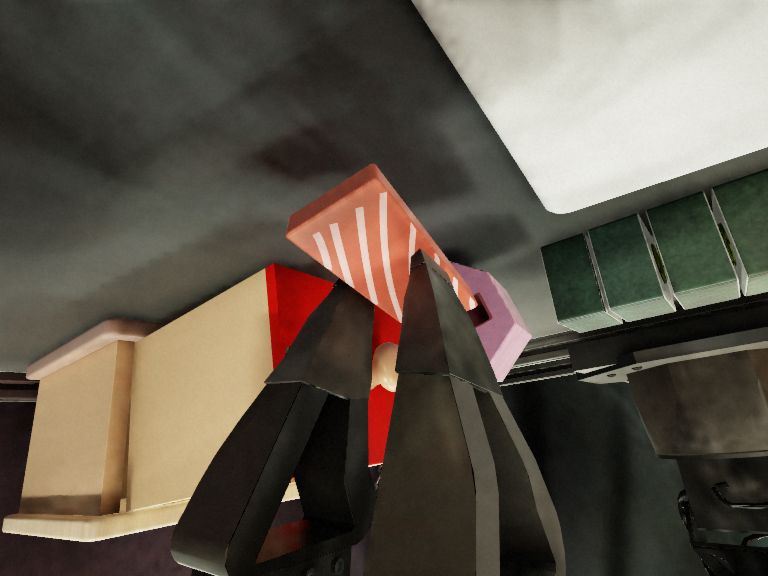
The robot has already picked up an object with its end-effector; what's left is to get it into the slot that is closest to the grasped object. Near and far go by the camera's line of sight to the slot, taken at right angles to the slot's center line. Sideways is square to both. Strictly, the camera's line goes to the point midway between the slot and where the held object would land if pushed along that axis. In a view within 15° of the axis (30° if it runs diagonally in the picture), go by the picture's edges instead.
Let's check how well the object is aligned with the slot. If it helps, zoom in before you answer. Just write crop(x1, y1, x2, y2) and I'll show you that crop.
crop(260, 120, 540, 400)
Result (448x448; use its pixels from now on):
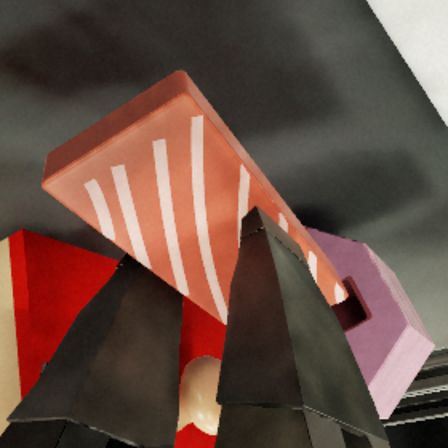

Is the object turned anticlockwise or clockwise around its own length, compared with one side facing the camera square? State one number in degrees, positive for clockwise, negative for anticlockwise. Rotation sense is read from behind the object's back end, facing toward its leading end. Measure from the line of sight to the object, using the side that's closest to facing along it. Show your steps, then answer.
Across its leading end, its midline runs from (248,331) to (342,282)
Square to the camera, that would run from (256,344) to (332,269)
So it's rolled about 19° clockwise
Answer: +19

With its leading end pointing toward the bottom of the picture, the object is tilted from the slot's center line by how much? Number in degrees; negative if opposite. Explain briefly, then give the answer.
Leading end at (294,307)
50 mm back along its center line: (199,213)
If it were straight, that would be at (186,247)
The difference has a component of 35.8 px toward the top of the picture
At about 5.95 px/mm, that's 35.8 / 5.95 = 6.0 mm
Its back end leans asin(6.0 / 50) = 7° that way, so its leading end points toward the bottom of the picture
Answer: +7

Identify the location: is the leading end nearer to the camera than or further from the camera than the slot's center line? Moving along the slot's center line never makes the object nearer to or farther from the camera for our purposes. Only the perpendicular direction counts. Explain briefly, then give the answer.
Leading end at (294,307), slot at (312,323)
Gap along the axis ≈ 27.6 mm
Pushed straight in, it lands at (332,328)
Its miss has a component of 20.3 px nearer to the camera
Scale that way ≈ 3.6 px/mm
Offset = 20.3 / 3.6 = 5.6 mm
Answer: Nearer

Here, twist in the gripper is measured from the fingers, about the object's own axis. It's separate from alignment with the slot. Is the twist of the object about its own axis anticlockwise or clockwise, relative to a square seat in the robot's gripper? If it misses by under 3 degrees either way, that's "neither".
Anticlockwise
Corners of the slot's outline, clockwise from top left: (260,327), (347,278), (368,318), (277,367)
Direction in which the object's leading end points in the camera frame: [0.44, 0.36, 0.82]
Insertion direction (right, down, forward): [0.48, 0.25, 0.84]
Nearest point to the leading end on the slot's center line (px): (271,301)
